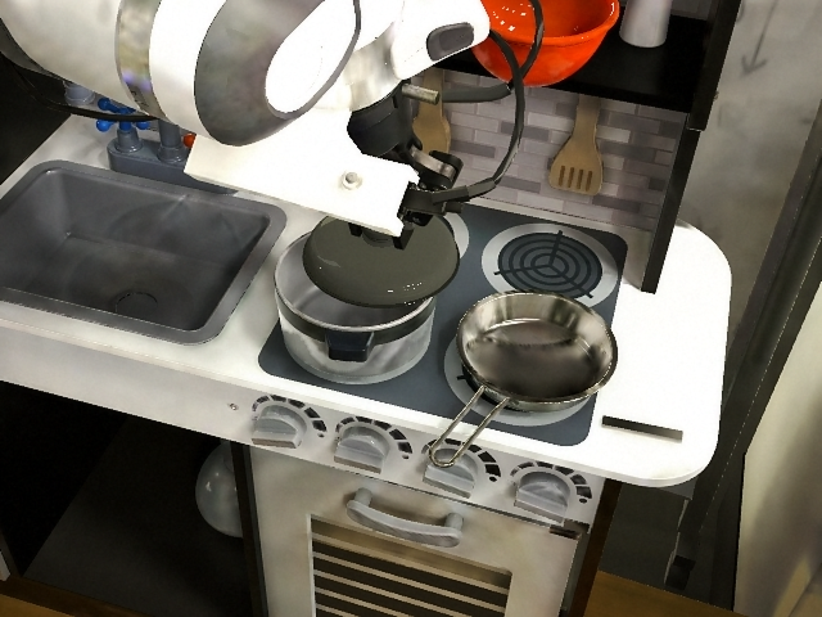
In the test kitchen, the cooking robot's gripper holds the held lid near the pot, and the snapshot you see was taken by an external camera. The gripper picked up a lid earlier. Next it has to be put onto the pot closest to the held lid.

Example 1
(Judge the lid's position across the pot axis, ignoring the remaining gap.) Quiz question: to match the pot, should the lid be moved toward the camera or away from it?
Toward it

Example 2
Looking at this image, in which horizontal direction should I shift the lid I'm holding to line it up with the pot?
To the left.
